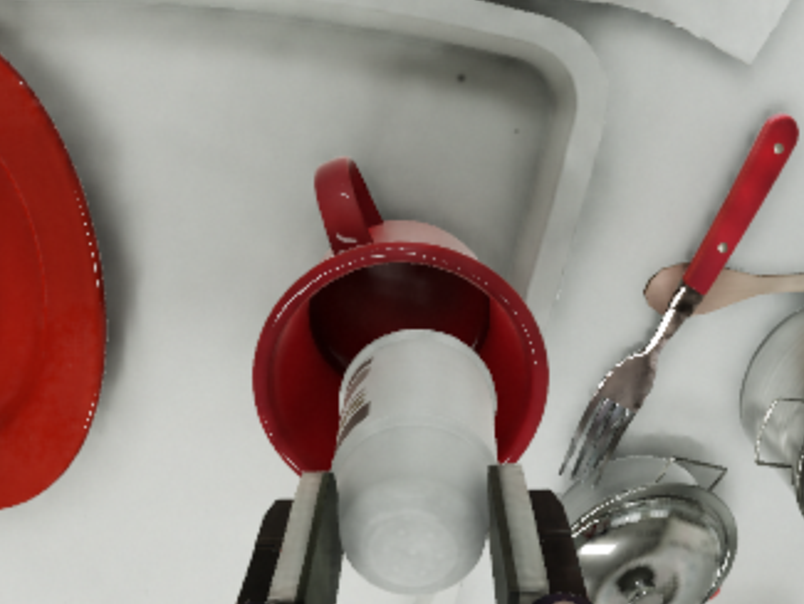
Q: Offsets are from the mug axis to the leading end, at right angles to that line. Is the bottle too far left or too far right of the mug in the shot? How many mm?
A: Right, 4.9 mm
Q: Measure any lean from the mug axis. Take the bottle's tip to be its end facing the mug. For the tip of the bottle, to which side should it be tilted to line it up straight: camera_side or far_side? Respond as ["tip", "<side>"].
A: ["tip", "camera_side"]
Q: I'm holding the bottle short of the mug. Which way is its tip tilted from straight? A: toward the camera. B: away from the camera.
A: B
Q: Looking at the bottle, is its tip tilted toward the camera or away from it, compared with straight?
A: away
